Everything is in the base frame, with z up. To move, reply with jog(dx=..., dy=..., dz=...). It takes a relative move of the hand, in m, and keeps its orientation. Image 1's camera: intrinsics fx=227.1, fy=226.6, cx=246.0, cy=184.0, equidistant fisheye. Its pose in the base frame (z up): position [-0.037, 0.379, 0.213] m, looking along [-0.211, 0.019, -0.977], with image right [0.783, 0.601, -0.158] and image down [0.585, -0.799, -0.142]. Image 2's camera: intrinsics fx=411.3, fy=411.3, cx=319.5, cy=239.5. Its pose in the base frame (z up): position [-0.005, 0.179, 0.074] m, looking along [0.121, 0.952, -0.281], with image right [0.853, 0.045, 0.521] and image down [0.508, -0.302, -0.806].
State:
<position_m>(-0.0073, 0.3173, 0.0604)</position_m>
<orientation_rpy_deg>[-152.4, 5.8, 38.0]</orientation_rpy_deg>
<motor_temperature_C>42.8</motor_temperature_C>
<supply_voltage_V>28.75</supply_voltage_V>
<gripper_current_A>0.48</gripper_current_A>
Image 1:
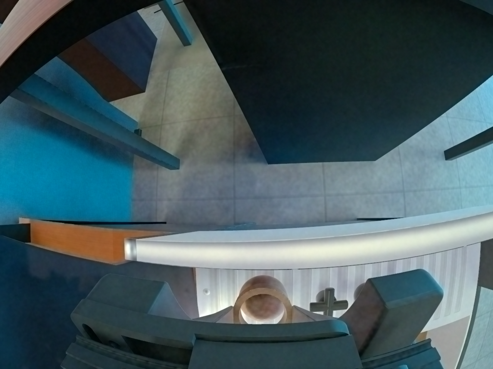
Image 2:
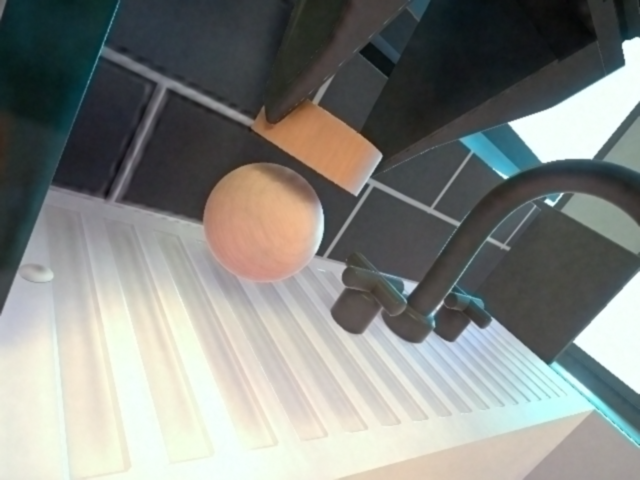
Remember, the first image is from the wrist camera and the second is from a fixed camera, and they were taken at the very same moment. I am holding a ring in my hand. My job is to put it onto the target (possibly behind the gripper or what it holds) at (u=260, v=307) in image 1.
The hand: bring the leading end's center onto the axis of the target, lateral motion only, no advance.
jog(dx=-0.0013, dy=-0.0013, dz=0.0000)
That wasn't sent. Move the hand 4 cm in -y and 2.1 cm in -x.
jog(dx=-0.0210, dy=-0.0400, dz=0.0000)
